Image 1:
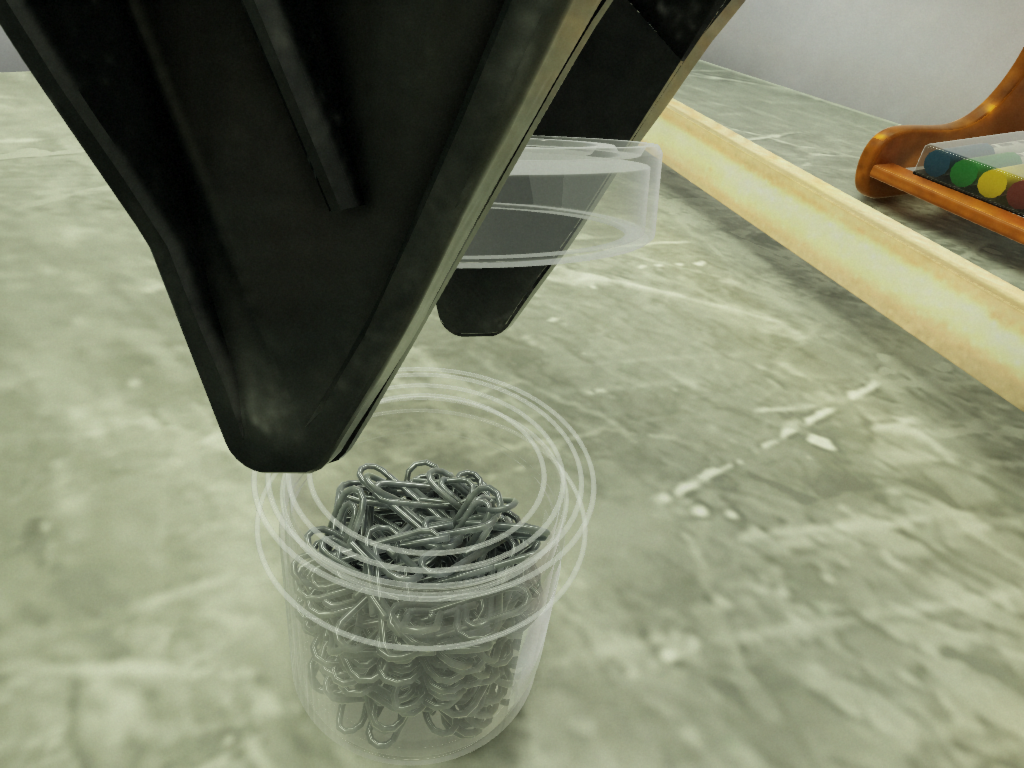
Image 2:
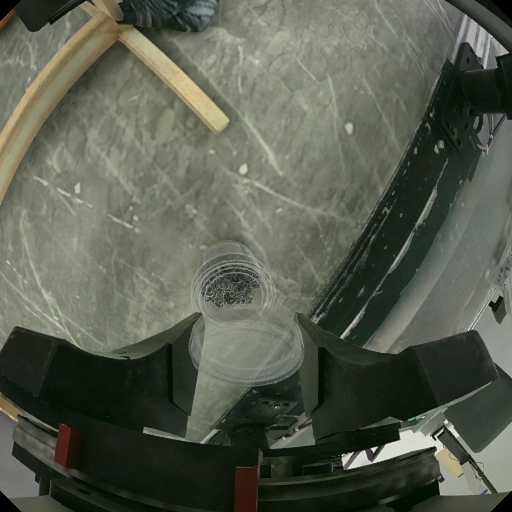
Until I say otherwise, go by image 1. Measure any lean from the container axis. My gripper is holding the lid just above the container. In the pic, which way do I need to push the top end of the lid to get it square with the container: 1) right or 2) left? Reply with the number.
1
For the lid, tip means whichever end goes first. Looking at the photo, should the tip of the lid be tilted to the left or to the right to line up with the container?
To the left.
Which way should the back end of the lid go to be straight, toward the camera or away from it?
Toward the camera, by 15°.
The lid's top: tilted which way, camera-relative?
Away from the camera.
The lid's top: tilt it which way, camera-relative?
Toward the camera.
